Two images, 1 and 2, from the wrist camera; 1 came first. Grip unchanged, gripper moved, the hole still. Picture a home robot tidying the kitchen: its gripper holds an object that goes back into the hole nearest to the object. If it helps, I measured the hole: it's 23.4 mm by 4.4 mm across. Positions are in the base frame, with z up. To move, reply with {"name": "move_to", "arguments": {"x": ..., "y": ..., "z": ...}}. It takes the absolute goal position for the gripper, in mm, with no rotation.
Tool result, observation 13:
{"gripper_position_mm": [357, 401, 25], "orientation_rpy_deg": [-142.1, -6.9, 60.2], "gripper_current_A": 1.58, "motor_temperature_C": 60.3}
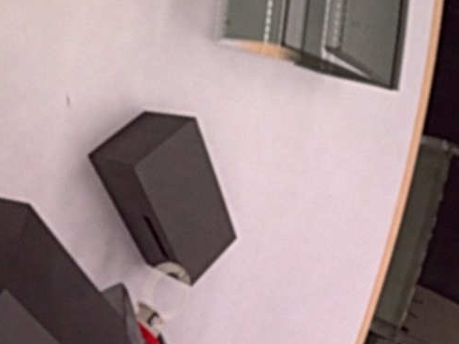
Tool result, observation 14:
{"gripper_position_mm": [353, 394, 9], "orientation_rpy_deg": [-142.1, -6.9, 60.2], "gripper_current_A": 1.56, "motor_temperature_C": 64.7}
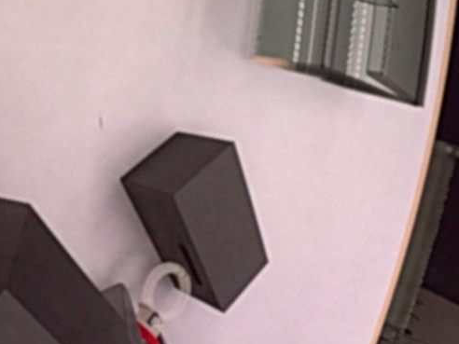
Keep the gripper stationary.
{"name": "move_to", "arguments": {"x": 353, "y": 394, "z": 9}}
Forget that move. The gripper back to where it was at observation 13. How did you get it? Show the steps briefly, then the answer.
Now at [353, 394, 9]
Move by [4, 7, 16]
x: 353 + 4 = 357
y: 394 + 7 = 401
z: 9 + 16 = 25
Answer: {"name": "move_to", "arguments": {"x": 357, "y": 401, "z": 25}}
